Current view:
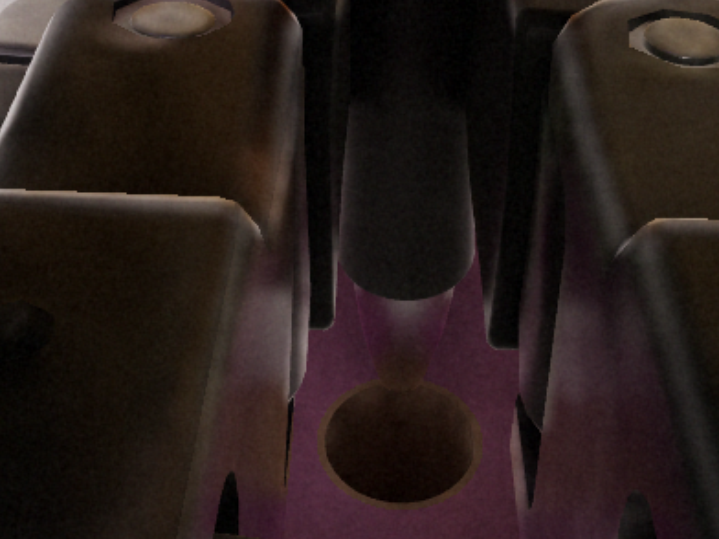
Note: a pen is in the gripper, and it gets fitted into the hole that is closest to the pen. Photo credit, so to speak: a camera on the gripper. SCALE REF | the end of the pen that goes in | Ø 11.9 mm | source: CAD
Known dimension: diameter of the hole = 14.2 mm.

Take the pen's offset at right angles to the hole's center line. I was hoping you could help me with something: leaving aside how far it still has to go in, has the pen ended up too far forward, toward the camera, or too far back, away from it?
back
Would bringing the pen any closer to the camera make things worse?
No
